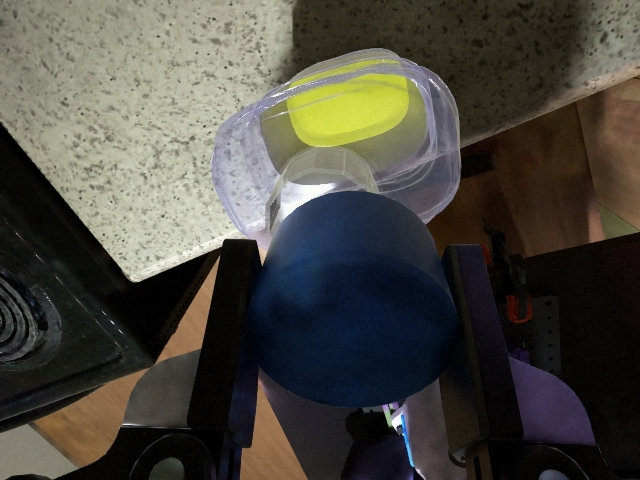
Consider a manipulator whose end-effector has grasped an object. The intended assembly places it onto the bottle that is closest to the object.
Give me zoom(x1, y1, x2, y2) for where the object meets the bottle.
zoom(180, 50, 520, 390)
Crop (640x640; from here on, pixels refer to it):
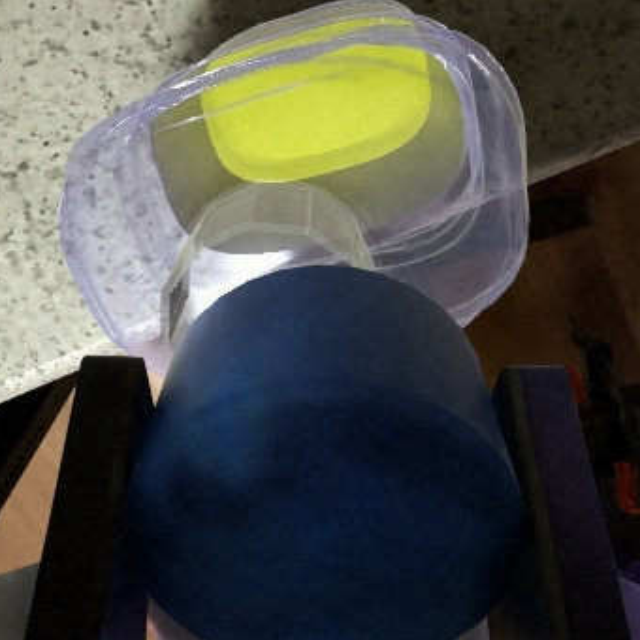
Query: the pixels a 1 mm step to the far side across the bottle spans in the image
5.6
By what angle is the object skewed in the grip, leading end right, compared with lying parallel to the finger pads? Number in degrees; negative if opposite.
+2
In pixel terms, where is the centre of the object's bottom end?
(322, 403)
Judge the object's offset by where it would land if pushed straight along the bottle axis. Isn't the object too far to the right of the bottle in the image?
Yes
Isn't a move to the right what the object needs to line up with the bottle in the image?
No
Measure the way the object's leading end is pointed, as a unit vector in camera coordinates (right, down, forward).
[0.07, -0.53, 0.84]
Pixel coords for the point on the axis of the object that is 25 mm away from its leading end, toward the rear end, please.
(322, 542)
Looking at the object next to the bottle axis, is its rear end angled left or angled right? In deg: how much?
0°
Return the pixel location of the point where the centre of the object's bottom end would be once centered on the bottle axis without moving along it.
(258, 401)
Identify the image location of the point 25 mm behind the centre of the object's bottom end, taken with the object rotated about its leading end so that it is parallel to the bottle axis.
(322, 528)
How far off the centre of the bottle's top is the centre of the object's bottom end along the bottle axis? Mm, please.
22.7 mm
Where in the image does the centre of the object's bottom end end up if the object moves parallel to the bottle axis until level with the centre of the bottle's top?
(322, 330)
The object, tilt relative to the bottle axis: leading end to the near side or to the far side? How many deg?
near side, 4°
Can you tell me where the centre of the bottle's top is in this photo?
(269, 328)
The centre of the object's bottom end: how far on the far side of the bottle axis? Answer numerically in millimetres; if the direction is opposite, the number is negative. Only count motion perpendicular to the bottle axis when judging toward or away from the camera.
-0.4
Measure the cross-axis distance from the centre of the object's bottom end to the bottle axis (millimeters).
8.5 mm
